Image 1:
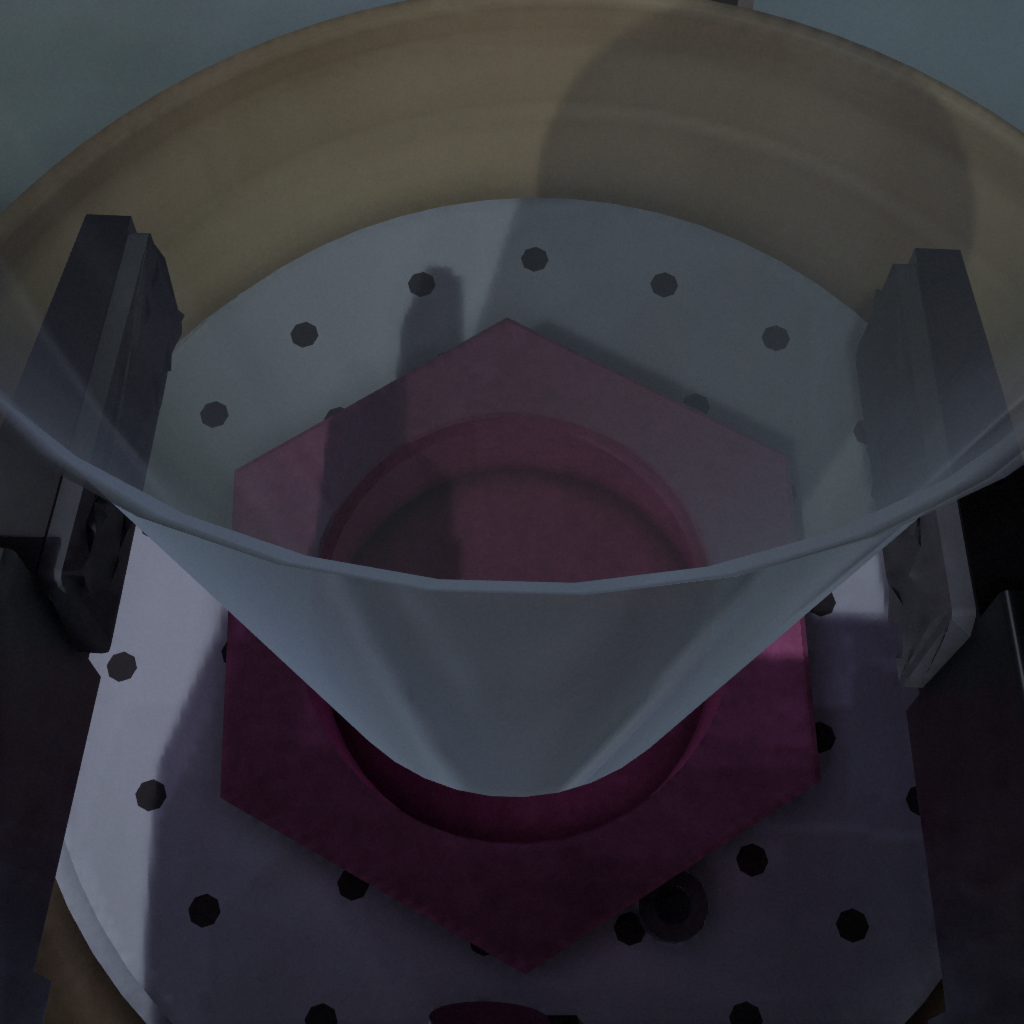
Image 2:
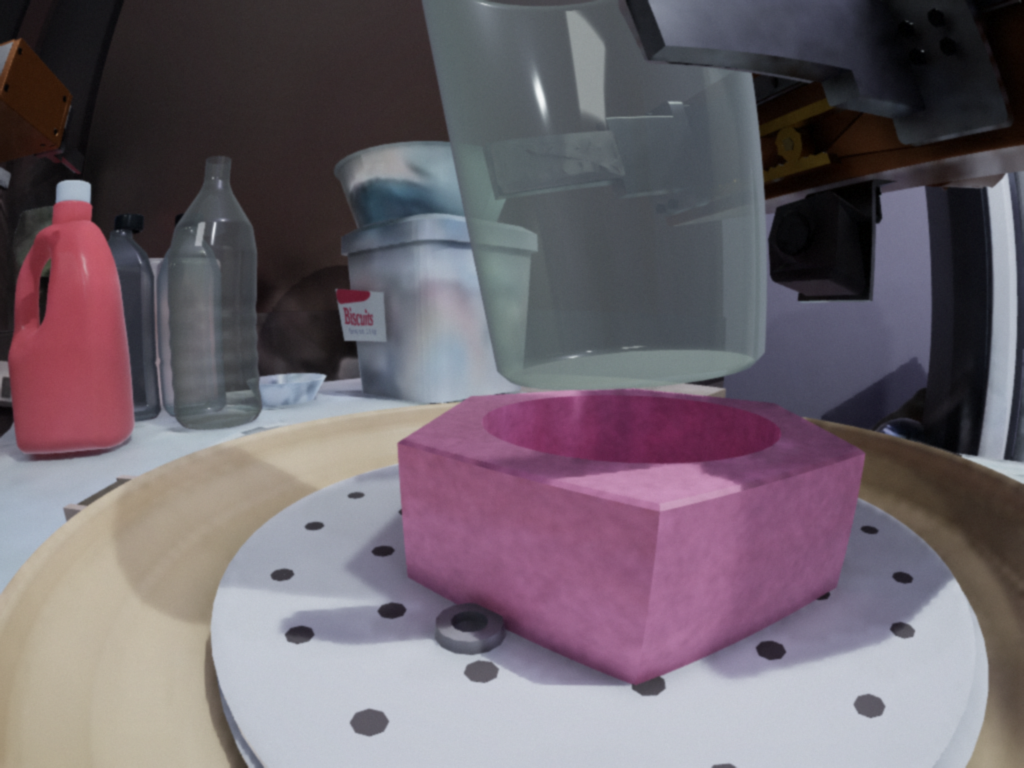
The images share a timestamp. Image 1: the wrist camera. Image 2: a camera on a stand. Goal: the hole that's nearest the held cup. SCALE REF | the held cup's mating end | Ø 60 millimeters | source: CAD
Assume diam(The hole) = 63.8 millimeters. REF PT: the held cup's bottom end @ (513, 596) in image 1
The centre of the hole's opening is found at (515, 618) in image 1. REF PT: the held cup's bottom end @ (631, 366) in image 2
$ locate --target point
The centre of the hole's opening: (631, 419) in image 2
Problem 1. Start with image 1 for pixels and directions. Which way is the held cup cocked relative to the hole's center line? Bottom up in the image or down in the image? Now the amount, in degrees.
Down, 6.3 degrees

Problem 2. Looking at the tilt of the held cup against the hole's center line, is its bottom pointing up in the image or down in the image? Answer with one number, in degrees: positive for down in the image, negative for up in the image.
6.3

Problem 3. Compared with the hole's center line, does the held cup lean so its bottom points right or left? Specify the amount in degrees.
Left, 0.8 degrees

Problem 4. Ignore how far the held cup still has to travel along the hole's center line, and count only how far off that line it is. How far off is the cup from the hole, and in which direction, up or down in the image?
0.6 mm up
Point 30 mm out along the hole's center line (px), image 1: (512, 566)
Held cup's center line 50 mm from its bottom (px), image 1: (515, 429)
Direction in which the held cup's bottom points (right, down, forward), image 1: [0.00, 0.40, 0.92]
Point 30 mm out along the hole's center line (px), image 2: (634, 277)
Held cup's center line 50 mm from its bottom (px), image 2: (604, 133)
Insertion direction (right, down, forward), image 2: [0.00, 0.99, 0.14]
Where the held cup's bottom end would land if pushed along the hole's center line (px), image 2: (629, 419)
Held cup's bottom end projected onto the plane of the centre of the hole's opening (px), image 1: (514, 614)

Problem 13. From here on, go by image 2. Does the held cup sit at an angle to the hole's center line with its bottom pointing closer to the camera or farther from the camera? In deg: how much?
Farther, 2.7 degrees

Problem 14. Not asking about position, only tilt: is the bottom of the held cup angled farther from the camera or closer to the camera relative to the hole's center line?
Farther
